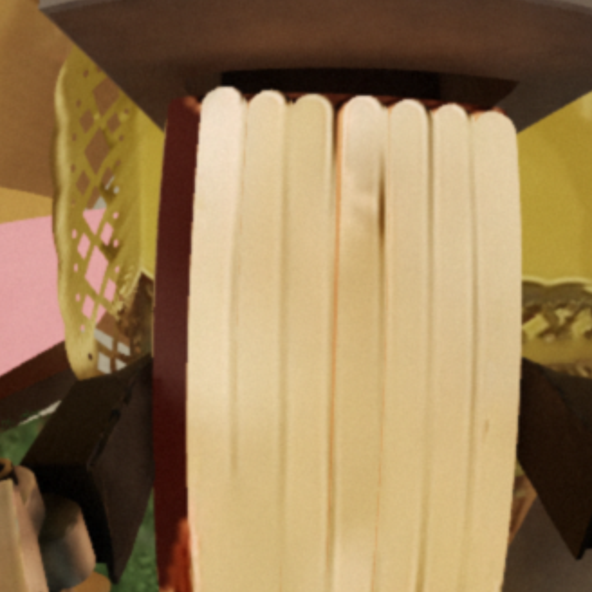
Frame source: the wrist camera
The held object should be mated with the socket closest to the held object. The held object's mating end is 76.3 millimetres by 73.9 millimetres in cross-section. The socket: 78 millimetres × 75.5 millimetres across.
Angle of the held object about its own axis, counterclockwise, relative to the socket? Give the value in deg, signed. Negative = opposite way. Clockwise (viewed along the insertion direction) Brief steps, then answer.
Across its leading end, its midline runs from (189, 152) to (467, 161)
Matched to the socket, that would run from (189, 153) to (468, 160)
So it's rolled about 1° clockwise
Final answer: -1

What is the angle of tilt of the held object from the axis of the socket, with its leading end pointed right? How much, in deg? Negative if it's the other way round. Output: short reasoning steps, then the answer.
Leading end at (330, 151)
50 mm back along its center line: (329, 335)
If it were straight, that would be at (334, 334)
The difference has a component of 4.4 px left
At about 3.8 px/mm, that's 4.4 / 3.8 = 1.2 mm
Its rear end leans asin(1.2 / 50) = 1° that way, so its leading end points right
Final answer: 1

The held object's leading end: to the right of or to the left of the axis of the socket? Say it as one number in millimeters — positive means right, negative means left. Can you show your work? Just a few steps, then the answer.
Leading end at (330, 151), socket at (342, 115)
Gap along the axis ≈ 12.8 mm
Pushed straight in, it lands at (329, 107)
Its miss has a component of 12.6 px left
Scale that way ≈ 3.64 px/mm
Offset = 12.6 / 3.64 = 3.5 mm
Final answer: -3.5

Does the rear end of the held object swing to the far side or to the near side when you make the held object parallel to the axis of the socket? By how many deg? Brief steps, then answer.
If it were straight, the held object would be seen about 77° from end-on
It's seen about 68° from end-on
Its rear end leans 77 - 68 = 9° to the near side, so its leading end points to the far side
Final answer: far side, 9 degrees

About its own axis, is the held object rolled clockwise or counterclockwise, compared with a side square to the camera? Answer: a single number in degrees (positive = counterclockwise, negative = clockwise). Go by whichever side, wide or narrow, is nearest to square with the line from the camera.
-4

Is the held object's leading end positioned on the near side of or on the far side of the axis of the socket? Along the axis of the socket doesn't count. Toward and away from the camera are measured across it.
near side

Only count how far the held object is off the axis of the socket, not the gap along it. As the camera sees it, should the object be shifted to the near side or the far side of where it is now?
the far side
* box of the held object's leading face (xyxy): [159, 89, 518, 198]
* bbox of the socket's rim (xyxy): [176, 75, 524, 149]
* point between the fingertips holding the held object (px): (329, 343)
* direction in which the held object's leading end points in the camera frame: [0.01, -0.99, -0.11]
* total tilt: 9 degrees
